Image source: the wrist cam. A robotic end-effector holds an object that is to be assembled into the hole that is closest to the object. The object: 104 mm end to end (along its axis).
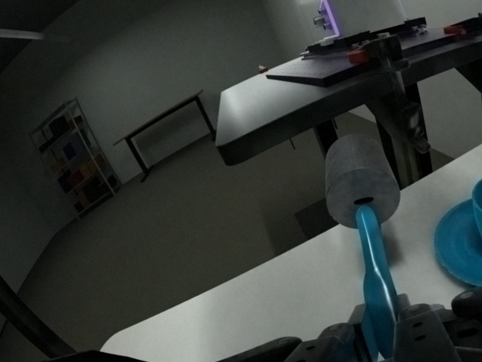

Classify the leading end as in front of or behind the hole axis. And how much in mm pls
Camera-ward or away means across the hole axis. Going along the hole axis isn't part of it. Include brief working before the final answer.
Leading end at (363, 206), hole at (363, 200)
Gap along the axis ≈ 2.8 mm
Pushed straight in, it lands at (362, 203)
Its miss has a component of 2.4 px away from the viewer
Scale that way ≈ 1.27 px/mm
Offset = 2.4 / 1.27 = 1.9 mm
=> Behind, 1.9 mm
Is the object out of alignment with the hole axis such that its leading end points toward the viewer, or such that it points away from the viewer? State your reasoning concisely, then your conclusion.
Leading end at (363, 206)
50 mm back along its center line: (378, 275)
If it were straight, that would be at (374, 265)
The difference has a component of 12.8 px away from the viewer
At about 1.25 px/mm, that's 12.8 / 1.25 = 10.2 mm
Its back end leans asin(10.2 / 50) = 12° that way, so its leading end points toward the viewer
=> Toward
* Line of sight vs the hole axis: 36 deg
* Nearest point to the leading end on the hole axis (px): (364, 203)
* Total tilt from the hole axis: 12 deg
